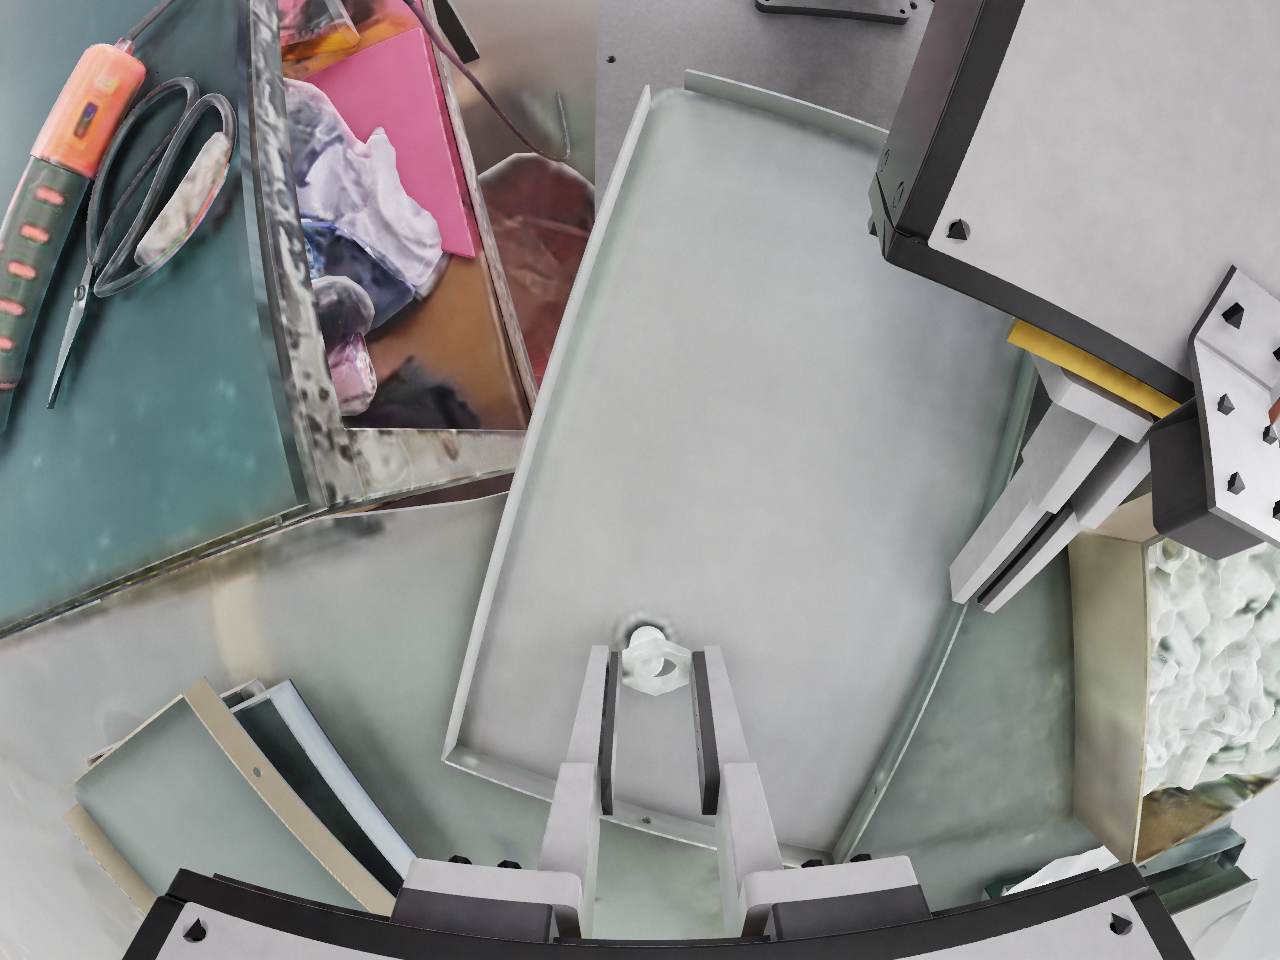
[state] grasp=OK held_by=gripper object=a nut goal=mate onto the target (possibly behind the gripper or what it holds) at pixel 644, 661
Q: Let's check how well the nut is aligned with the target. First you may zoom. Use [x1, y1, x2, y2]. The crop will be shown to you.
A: [580, 570, 730, 720]
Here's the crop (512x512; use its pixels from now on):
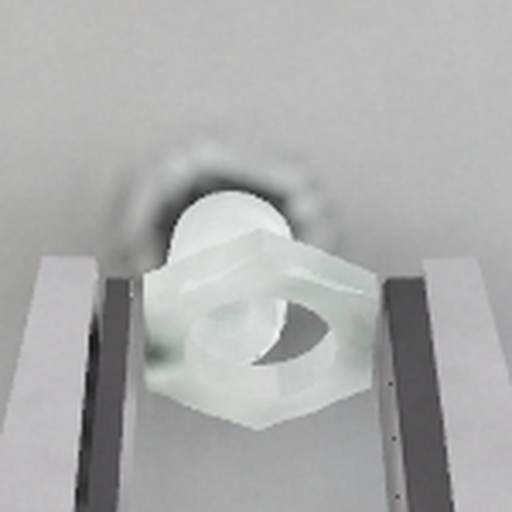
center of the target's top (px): (220, 313)
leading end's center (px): (258, 315)
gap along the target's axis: 19.7 mm
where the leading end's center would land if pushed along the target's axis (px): (269, 233)
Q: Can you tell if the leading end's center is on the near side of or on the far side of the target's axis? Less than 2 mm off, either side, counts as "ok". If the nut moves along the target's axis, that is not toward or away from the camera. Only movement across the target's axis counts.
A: near side
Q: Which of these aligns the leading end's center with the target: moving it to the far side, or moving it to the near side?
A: far side
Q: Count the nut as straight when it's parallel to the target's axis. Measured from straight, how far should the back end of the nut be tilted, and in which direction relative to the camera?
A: 24.9°, toward the camera
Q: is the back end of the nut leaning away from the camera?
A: yes
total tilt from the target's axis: 25.9 deg
